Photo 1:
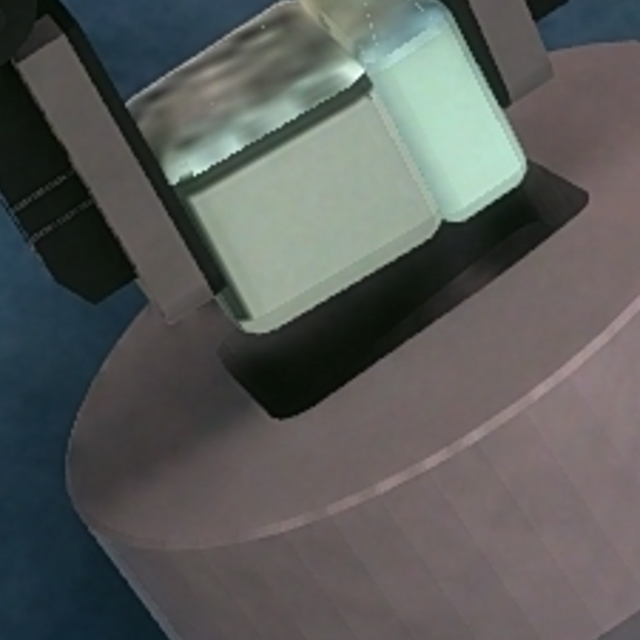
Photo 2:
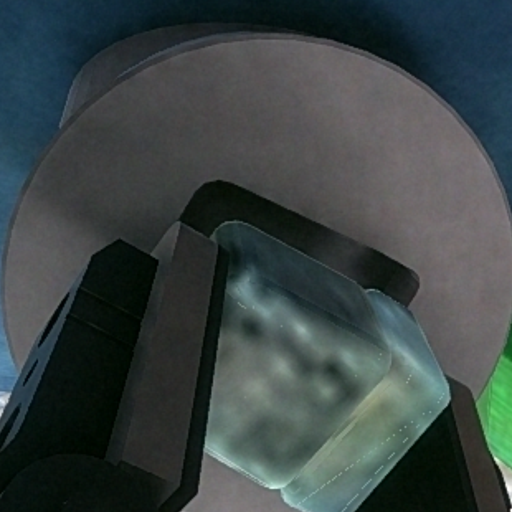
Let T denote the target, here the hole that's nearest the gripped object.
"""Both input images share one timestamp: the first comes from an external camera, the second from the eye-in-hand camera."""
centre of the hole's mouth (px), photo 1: [391, 277]
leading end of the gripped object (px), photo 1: [359, 223]
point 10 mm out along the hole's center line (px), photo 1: [340, 200]
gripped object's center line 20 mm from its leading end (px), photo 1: [269, 64]
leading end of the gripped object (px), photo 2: [277, 323]
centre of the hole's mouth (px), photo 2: [270, 305]
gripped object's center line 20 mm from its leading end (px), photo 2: [295, 406]
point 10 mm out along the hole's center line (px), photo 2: [278, 332]
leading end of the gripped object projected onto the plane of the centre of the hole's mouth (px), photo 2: [272, 306]
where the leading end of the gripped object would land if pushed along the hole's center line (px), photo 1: [393, 275]
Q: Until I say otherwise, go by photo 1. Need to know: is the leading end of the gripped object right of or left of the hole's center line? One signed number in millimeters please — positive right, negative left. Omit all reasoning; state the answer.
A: +0.2
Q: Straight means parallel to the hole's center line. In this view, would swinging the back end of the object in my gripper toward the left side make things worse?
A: No
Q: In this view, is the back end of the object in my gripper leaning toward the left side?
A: No
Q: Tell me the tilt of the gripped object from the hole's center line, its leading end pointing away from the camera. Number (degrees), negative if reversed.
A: +5
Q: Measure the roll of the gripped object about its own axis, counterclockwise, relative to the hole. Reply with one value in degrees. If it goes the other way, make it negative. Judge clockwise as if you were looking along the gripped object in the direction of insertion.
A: -4
